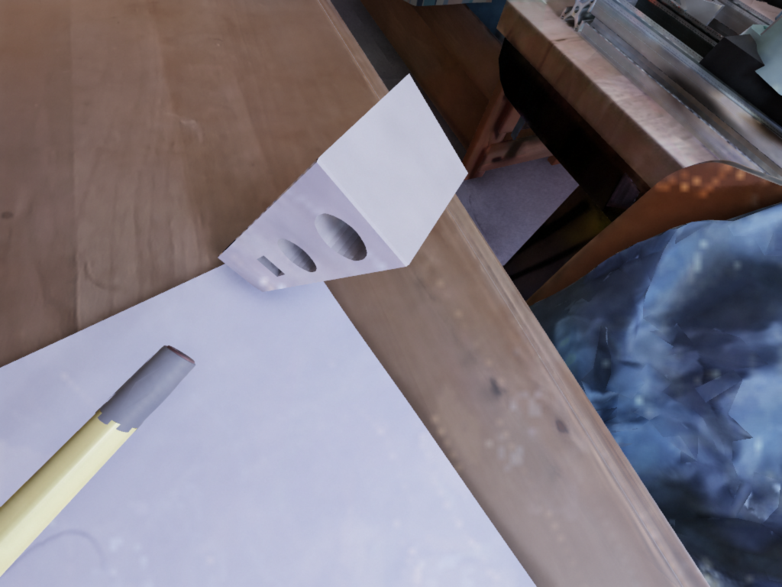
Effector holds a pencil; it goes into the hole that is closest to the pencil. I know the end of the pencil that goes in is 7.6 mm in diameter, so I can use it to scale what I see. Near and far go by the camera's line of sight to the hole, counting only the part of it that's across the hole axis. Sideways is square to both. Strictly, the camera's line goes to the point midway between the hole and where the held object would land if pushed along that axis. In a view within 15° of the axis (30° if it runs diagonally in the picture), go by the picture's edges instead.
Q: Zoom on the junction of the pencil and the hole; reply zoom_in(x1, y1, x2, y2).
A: zoom_in(70, 150, 430, 510)
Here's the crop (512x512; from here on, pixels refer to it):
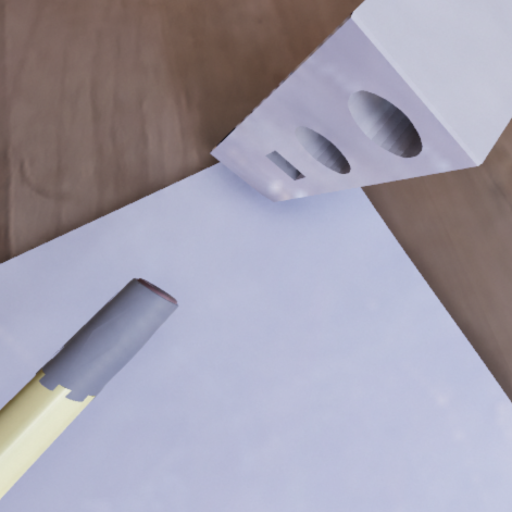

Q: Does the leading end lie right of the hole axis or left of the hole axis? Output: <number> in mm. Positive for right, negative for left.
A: -4.1

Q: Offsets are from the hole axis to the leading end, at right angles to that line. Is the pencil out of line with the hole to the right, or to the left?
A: left

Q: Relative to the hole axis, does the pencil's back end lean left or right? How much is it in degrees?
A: 0.7° left
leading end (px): (159, 289)
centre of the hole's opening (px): (322, 151)
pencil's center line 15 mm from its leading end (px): (66, 385)
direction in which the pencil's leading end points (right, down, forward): [0.50, -0.75, 0.44]
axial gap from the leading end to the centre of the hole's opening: 32.5 mm
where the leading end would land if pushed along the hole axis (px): (303, 137)
